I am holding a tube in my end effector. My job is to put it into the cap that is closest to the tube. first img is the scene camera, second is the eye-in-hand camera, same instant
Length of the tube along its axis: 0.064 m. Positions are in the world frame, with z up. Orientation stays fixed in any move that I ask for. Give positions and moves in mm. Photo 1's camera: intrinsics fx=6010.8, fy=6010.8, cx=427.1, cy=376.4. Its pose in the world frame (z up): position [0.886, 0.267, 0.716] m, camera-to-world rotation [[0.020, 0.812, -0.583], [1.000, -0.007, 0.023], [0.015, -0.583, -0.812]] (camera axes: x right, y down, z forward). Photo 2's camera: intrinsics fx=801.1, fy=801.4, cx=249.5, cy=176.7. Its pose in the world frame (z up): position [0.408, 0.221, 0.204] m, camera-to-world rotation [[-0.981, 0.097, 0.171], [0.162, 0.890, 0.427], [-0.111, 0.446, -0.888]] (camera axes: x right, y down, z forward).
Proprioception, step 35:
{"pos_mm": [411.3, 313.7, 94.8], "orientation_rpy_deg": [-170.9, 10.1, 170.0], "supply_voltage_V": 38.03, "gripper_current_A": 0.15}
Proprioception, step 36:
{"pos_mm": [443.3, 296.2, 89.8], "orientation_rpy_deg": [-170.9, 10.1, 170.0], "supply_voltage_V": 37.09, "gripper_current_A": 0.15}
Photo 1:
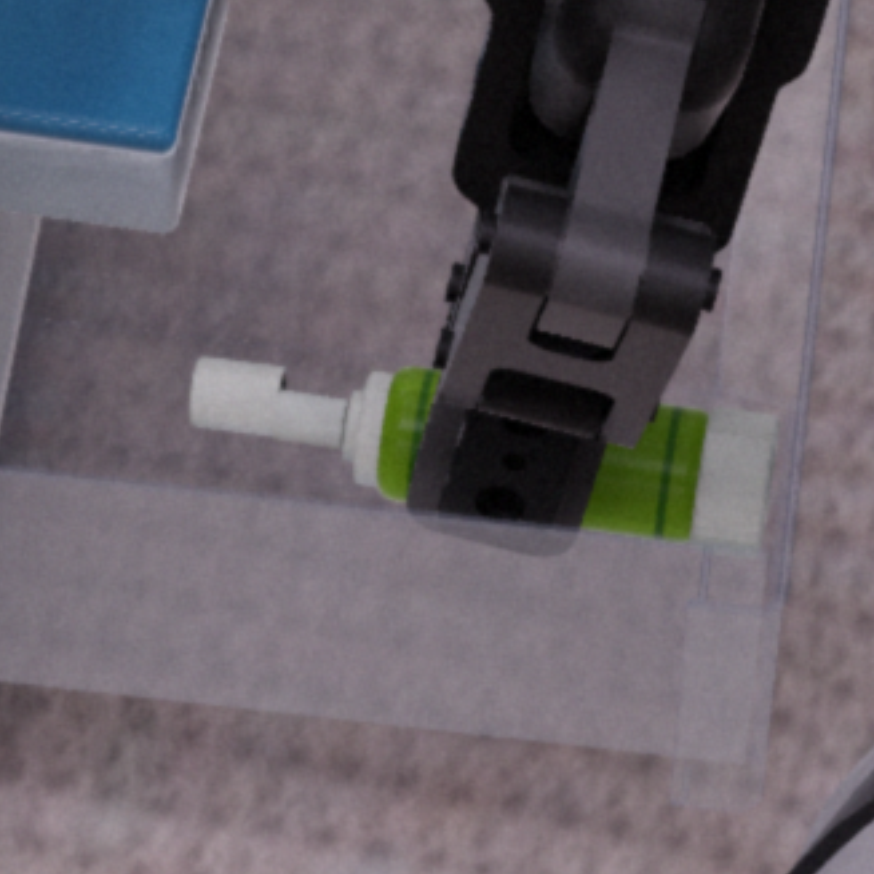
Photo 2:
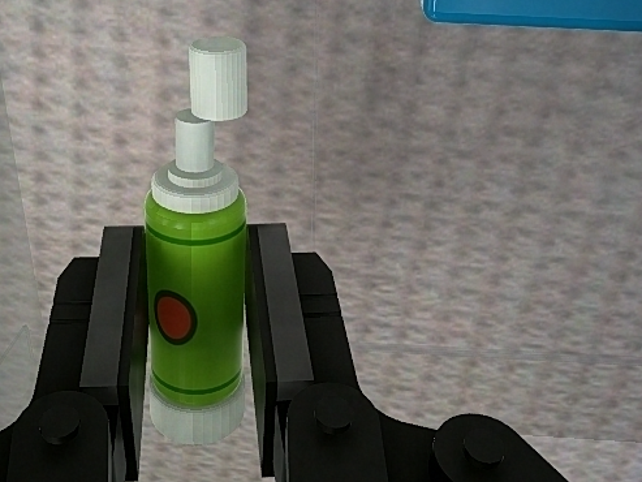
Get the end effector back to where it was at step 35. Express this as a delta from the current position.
[-32.0, 17.5, 5.0]
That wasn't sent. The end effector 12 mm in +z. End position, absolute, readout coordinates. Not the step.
[443.3, 296.2, 101.8]
